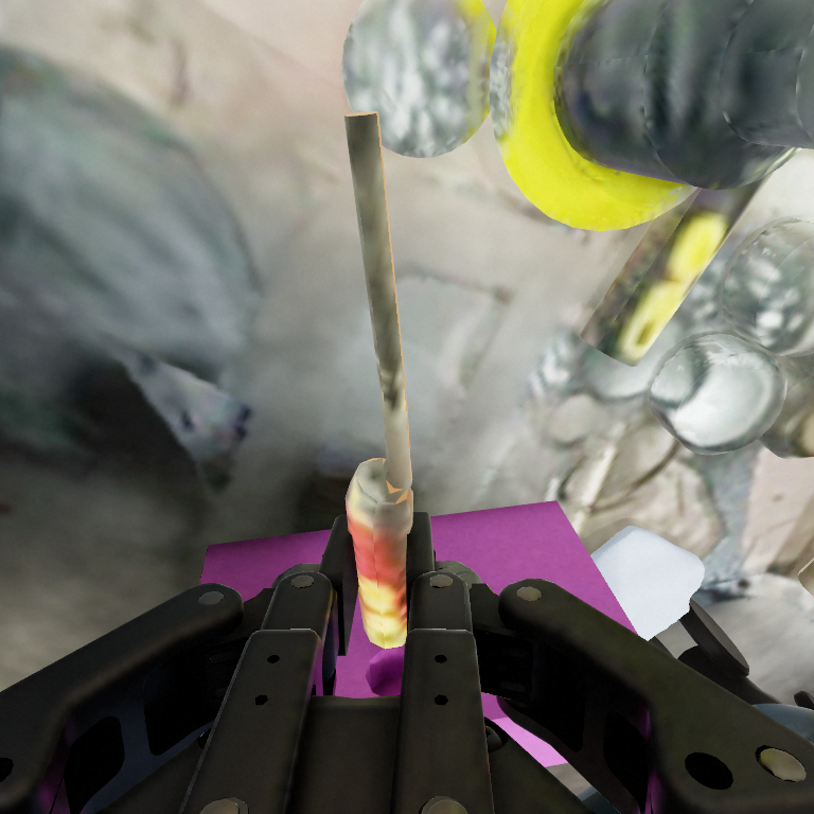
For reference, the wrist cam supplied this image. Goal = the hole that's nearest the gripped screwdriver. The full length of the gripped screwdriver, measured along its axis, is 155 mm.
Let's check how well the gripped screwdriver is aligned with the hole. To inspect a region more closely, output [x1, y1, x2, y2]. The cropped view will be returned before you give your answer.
[270, 470, 570, 770]
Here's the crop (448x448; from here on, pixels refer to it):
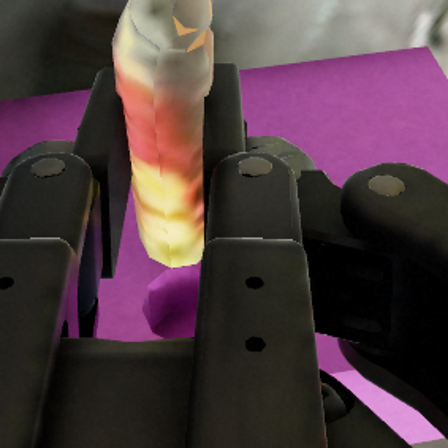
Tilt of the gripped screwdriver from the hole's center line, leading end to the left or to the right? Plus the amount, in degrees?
Right, 1.0°
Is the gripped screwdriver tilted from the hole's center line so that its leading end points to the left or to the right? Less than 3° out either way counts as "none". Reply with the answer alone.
none
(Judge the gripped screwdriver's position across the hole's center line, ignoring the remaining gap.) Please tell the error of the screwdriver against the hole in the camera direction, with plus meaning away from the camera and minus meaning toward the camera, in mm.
+2 mm
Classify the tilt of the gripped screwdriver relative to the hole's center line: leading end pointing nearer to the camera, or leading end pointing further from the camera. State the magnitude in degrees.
Further, 8.4°
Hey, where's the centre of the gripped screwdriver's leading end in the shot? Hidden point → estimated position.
x=178, y=230
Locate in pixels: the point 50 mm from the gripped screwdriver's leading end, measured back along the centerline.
x=164, y=89
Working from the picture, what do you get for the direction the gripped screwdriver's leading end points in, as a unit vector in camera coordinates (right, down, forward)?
[0.04, 0.78, 0.62]
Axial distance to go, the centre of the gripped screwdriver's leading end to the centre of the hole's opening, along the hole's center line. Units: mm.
24 mm
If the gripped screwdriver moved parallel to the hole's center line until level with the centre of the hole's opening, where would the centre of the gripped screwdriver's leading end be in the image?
x=183, y=295
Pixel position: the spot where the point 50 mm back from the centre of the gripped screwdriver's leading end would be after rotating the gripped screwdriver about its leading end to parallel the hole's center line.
x=166, y=62
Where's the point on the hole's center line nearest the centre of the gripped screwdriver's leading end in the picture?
x=178, y=238
